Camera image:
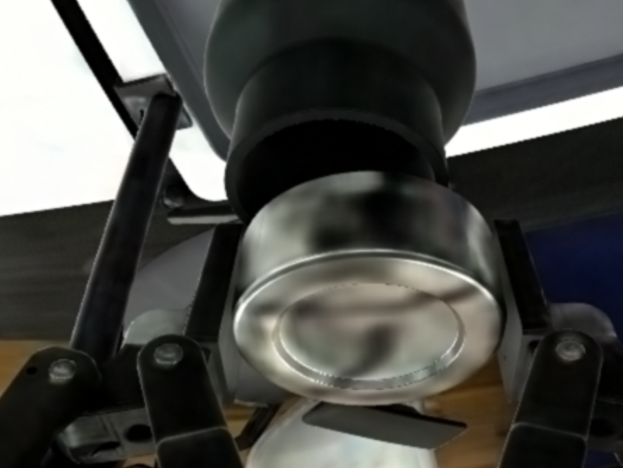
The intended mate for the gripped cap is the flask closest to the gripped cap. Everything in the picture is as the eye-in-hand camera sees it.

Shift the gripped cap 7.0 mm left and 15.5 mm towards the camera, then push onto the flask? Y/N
No. Tilt the gripped cap's rear end 5° away from the camera, pivoting on its leading end. Then make that move, and push it straight on.
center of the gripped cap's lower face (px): (367, 262)
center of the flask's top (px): (336, 193)
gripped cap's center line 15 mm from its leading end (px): (368, 315)
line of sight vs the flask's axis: 48°
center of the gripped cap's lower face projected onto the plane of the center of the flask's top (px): (367, 237)
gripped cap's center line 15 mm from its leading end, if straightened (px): (368, 319)
